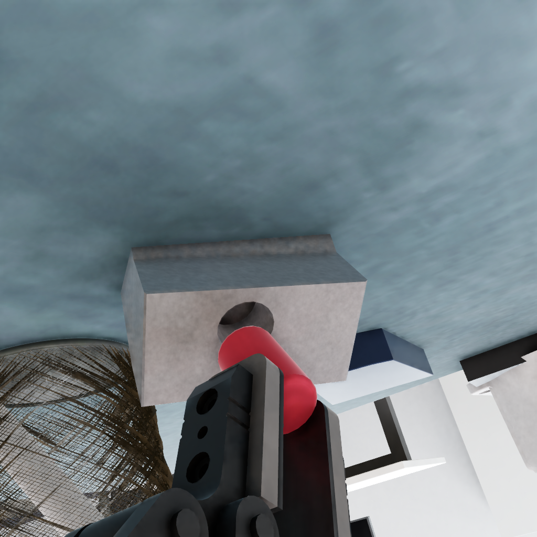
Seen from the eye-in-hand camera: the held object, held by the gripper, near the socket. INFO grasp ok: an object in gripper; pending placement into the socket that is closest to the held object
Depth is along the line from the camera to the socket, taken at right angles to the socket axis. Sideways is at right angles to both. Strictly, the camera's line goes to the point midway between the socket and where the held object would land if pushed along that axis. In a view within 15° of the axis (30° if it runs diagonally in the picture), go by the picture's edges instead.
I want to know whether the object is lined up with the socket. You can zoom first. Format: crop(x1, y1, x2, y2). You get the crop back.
crop(150, 280, 350, 480)
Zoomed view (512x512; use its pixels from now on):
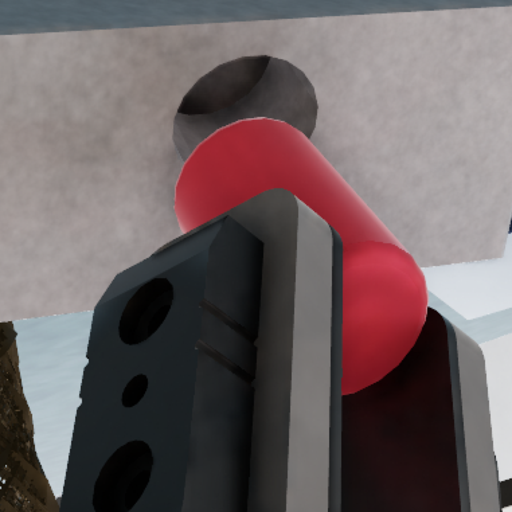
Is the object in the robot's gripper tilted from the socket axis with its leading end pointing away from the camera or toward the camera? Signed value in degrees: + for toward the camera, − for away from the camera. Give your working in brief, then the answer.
If it were straight, the object would be seen about 38° from end-on
It's seen about 38° from end-on
Its rear end leans 38 - 38 = 0°
So: 0
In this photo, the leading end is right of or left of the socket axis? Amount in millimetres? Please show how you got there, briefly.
Leading end at [243, 181], socket at [246, 122]
Gap along the axis ≈ 9.0 mm
Pushed straight in, it lands at [220, 141]
Its miss has a component of 31.5 px left
Scale that way ≈ 8.38 px/mm
Offset = 31.5 / 8.38 = 3.8 mm
So: left, 3.8 mm
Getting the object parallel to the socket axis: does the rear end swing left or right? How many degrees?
left, 5 degrees
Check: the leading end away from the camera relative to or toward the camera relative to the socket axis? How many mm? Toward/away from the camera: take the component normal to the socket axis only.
away, 0.4 mm
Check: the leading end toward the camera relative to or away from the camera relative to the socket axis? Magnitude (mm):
away, 0.4 mm
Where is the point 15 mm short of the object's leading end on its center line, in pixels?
[296, 251]
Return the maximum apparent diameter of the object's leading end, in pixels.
154 px
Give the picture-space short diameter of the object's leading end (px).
121 px
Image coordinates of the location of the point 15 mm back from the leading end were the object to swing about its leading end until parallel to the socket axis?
[285, 259]
